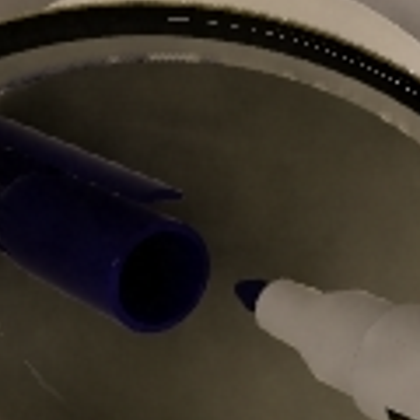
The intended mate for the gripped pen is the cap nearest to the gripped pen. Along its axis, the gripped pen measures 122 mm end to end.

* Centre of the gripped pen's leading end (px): (238, 286)
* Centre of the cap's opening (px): (161, 278)
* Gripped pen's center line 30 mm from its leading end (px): (406, 365)
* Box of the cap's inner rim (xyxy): [118, 230, 203, 325]
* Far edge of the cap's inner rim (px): (196, 294)
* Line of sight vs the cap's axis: 42.5°
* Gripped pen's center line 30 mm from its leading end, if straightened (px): (405, 367)
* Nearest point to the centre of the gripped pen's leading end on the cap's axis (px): (228, 311)
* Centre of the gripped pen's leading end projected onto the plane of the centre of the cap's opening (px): (171, 254)
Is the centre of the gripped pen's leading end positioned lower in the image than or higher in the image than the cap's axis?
Higher
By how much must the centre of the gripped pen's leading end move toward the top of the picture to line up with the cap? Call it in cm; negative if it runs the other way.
-0.34
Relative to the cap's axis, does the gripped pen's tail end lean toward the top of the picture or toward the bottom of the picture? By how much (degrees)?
Up, 0.4°
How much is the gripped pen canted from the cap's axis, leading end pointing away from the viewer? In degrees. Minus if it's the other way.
-0.1
